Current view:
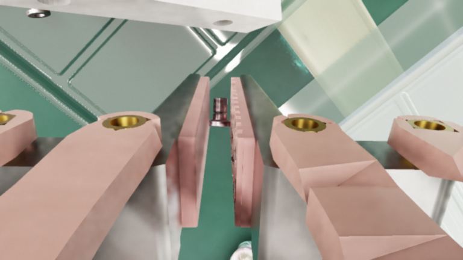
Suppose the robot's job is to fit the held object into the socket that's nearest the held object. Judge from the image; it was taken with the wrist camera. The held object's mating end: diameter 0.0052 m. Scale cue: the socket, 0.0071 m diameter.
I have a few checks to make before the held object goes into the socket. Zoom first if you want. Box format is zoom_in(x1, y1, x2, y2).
zoom_in(110, 0, 290, 180)
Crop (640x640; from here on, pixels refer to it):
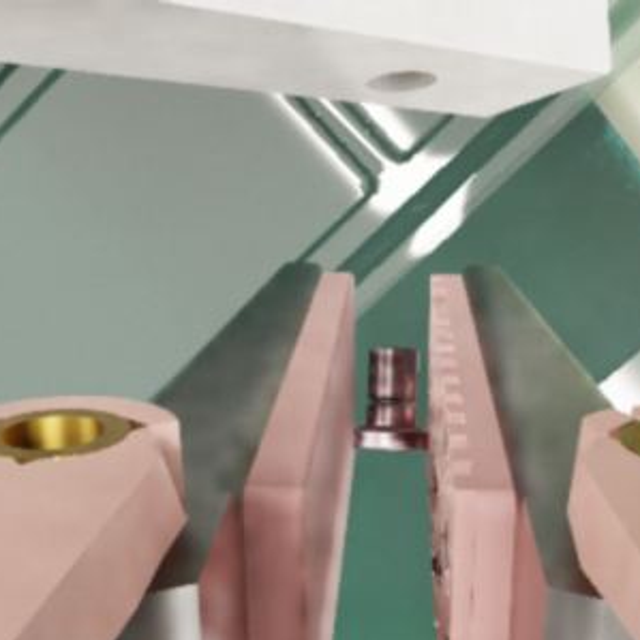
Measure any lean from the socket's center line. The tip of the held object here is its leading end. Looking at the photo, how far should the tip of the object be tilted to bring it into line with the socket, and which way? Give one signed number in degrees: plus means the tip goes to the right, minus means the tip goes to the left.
-7°
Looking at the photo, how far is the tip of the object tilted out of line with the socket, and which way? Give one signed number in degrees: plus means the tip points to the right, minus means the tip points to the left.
7°
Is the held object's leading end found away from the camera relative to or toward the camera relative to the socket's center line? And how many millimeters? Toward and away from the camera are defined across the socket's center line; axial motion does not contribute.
away, 3.3 mm
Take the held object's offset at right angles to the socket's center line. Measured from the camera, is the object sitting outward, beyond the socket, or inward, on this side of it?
Outward
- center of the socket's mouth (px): [401, 81]
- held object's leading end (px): [394, 350]
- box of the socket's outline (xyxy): [365, 71, 437, 91]
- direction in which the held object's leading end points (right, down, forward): [0.03, -1.00, 0.00]
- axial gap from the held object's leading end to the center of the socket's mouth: 25.8 mm
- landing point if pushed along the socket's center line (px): [372, 93]
